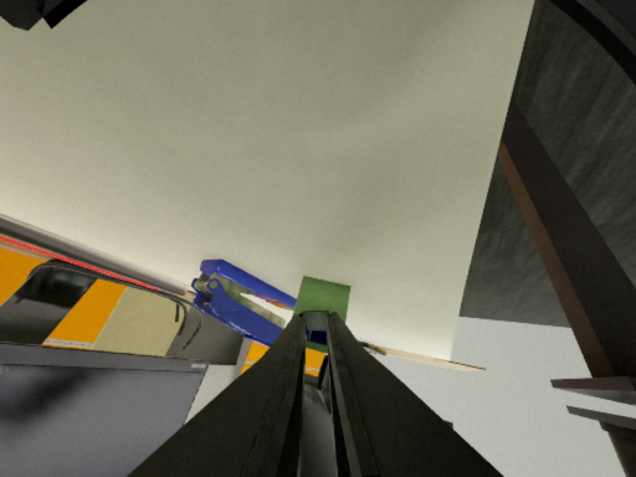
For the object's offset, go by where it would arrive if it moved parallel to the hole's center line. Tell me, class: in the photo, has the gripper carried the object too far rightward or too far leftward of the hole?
It has carried it too far leftward.
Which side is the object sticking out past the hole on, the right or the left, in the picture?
left
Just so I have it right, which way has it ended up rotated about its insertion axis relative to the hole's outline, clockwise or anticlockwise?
Anticlockwise
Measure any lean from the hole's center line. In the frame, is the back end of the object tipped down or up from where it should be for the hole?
up
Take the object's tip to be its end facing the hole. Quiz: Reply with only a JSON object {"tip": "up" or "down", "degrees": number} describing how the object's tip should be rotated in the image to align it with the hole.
{"tip": "up", "degrees": 9.0}
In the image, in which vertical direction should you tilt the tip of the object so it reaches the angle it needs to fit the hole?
Up
